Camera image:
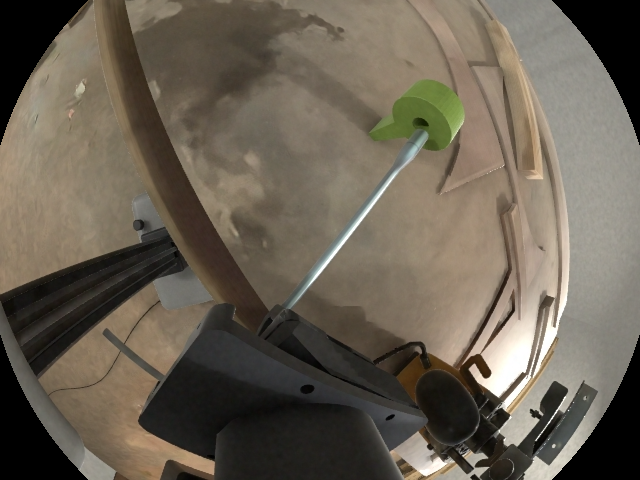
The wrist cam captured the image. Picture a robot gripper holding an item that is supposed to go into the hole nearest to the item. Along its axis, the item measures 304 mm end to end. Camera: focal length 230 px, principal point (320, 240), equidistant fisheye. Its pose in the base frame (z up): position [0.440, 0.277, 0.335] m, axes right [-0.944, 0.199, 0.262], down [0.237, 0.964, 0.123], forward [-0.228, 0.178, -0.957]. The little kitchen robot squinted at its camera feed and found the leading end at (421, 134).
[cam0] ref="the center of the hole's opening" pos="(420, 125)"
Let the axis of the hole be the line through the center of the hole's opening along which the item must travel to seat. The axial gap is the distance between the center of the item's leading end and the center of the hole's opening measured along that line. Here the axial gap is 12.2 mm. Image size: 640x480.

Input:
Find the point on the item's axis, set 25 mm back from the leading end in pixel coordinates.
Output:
(408, 151)
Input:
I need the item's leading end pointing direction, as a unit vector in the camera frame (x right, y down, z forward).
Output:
[0.63, -0.77, 0.09]
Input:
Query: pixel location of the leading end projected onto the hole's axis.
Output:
(414, 132)
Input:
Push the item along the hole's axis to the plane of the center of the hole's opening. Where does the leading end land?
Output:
(427, 127)
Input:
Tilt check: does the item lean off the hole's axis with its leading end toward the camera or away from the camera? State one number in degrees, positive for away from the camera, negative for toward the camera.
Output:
1
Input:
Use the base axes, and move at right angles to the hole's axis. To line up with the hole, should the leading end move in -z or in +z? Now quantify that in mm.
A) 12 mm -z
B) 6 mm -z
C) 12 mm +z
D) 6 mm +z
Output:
B
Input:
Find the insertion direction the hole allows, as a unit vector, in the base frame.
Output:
[-0.80, -0.60, 0.00]
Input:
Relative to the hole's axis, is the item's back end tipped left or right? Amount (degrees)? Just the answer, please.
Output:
0°
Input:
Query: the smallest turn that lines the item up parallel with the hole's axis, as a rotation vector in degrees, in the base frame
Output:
[-1, 1, 0]
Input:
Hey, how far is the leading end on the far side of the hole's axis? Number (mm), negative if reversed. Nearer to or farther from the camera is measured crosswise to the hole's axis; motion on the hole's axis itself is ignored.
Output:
-4
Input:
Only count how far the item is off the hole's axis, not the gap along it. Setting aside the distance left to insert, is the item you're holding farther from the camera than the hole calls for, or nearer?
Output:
Nearer
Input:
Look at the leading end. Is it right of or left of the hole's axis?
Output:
right
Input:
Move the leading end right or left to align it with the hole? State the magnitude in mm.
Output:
6 mm left
